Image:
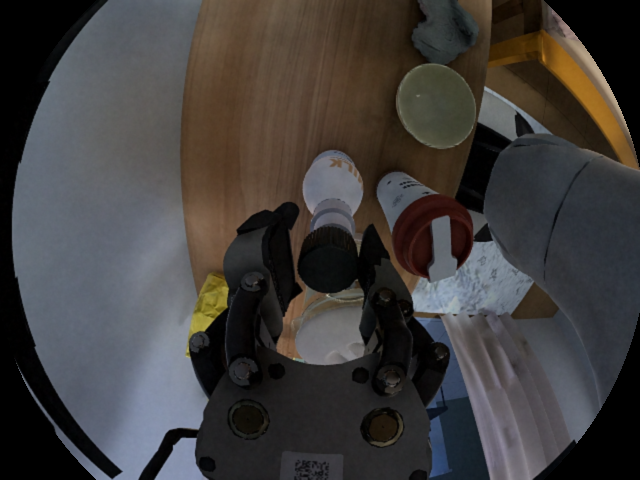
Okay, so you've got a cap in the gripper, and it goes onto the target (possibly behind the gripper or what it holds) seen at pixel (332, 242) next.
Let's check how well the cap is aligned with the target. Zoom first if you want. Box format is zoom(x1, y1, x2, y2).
zoom(280, 190, 380, 290)
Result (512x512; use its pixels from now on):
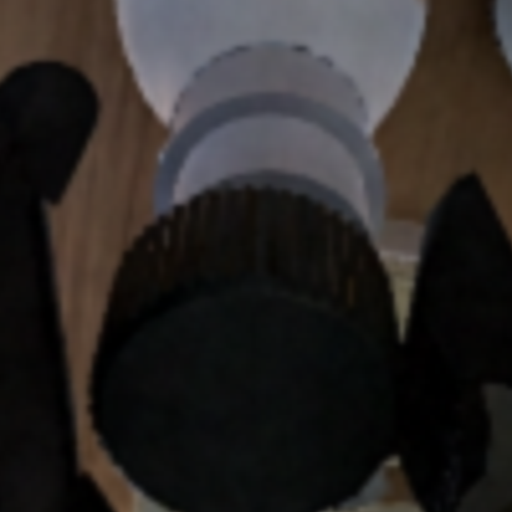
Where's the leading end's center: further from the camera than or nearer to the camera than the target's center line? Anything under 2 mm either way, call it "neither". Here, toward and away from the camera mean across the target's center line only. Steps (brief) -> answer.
Leading end at [251, 313], target at [269, 266]
Gap along the axis ≈ 15.8 mm
Pushed straight on, it lands at [254, 245]
Its miss has a component of 21.2 px nearer to the camera
Scale that way ≈ 7.15 px/mm
Offset = 21.2 / 7.15 = 3.0 mm
Answer: nearer
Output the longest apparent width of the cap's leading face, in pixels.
284
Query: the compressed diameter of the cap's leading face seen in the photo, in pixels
241
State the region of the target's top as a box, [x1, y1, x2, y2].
[163, 170, 374, 354]
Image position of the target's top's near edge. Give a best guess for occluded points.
[271, 169]
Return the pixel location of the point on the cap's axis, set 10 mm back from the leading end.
[250, 364]
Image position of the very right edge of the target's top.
[375, 269]
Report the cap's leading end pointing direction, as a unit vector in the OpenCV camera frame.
[0.05, -0.48, 0.87]
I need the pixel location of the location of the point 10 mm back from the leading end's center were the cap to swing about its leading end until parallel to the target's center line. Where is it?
[250, 365]
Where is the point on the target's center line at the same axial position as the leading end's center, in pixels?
[268, 336]
